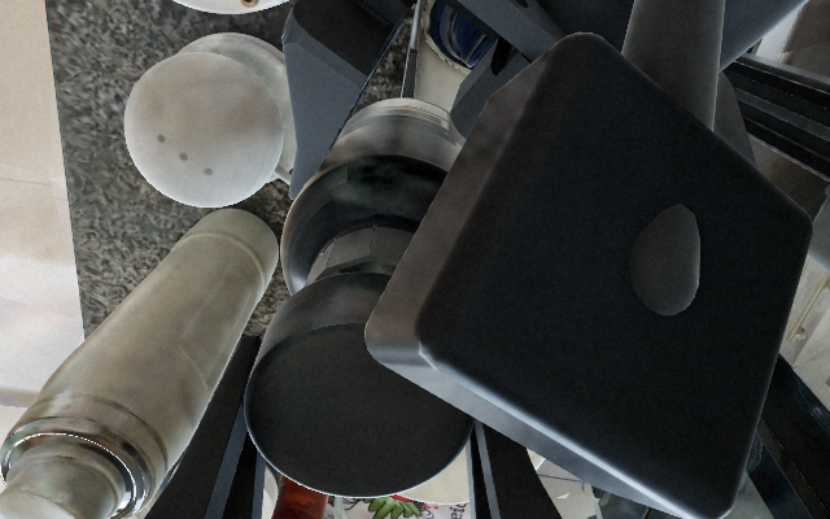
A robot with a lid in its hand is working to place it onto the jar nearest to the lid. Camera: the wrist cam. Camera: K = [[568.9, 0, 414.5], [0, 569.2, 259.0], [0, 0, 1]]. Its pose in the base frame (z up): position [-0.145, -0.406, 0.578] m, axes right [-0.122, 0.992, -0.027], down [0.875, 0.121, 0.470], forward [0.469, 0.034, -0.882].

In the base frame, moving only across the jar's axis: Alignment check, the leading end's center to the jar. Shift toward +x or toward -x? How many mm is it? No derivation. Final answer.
-x, 1.7 mm
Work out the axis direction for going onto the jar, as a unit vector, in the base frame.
[0.00, 0.00, -1.00]
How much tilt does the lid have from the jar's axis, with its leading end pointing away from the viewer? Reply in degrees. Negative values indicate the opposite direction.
+1
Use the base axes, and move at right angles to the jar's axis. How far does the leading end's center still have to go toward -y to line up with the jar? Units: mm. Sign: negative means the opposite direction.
-2.1
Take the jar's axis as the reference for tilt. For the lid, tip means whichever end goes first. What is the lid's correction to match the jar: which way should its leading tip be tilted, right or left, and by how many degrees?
Right, 3 degrees
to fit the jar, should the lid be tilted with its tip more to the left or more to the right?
right
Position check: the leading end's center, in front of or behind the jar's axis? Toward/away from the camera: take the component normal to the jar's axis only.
Behind
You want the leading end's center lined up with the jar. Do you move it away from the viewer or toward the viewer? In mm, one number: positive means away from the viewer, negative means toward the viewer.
-1.8
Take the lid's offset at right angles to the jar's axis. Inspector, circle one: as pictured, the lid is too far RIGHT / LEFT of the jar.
Left
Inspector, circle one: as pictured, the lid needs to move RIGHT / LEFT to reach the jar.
Right
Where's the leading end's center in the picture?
(366, 358)
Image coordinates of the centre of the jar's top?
(378, 331)
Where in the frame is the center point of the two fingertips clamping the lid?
(365, 342)
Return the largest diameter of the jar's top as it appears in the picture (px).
167 px
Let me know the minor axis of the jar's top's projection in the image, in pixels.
135 px
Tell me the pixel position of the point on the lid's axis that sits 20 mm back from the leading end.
(361, 419)
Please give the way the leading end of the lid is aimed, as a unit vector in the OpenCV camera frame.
[-0.03, -0.46, 0.89]
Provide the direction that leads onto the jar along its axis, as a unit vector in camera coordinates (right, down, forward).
[0.03, -0.47, 0.88]
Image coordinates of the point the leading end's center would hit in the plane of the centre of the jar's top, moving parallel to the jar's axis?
(369, 336)
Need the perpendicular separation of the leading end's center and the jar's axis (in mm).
2.7 mm
